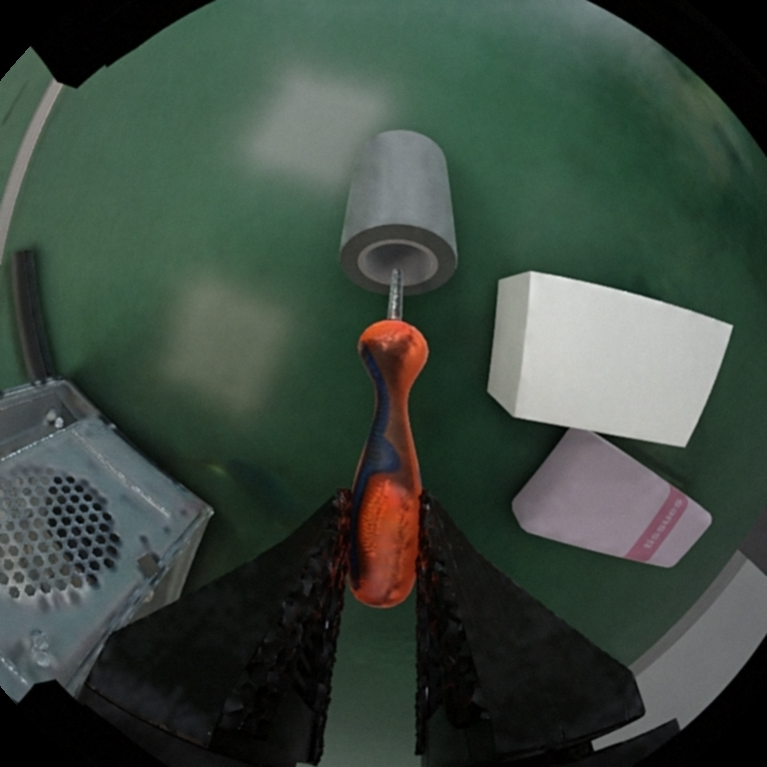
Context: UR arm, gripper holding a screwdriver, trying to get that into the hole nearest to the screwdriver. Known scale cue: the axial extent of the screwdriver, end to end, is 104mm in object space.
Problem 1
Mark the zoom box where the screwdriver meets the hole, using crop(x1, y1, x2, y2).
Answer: crop(240, 170, 600, 530)
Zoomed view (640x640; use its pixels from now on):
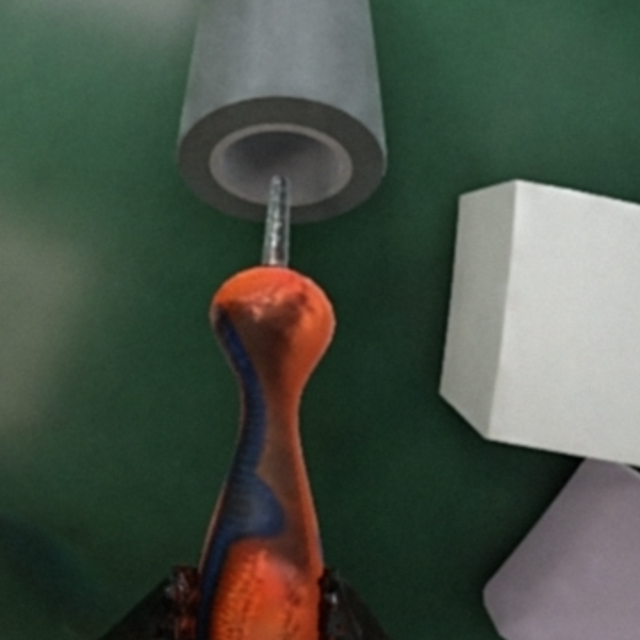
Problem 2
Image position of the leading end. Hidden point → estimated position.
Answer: (280, 178)
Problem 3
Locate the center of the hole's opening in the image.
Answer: (280, 168)
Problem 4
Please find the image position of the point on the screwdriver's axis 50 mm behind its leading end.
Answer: (265, 476)
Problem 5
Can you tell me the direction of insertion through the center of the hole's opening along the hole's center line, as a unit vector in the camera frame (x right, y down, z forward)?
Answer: [0.05, -0.95, 0.31]
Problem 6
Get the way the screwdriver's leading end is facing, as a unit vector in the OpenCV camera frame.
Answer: [0.05, -1.00, 0.06]
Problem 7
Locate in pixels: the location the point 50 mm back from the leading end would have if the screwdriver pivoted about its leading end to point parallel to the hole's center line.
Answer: (269, 473)
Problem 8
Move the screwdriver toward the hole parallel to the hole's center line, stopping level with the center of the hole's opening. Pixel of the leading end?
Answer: (281, 159)
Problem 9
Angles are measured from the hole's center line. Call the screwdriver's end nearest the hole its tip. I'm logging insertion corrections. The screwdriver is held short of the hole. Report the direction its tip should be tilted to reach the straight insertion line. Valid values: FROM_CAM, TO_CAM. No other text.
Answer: FROM_CAM
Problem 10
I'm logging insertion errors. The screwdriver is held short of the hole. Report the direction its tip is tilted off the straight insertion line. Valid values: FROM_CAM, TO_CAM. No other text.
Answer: TO_CAM
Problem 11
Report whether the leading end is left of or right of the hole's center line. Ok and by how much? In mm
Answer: 0.0 mm
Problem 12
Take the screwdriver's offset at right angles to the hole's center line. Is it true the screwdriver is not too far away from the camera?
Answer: Yes
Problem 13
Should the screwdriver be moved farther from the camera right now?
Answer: Yes
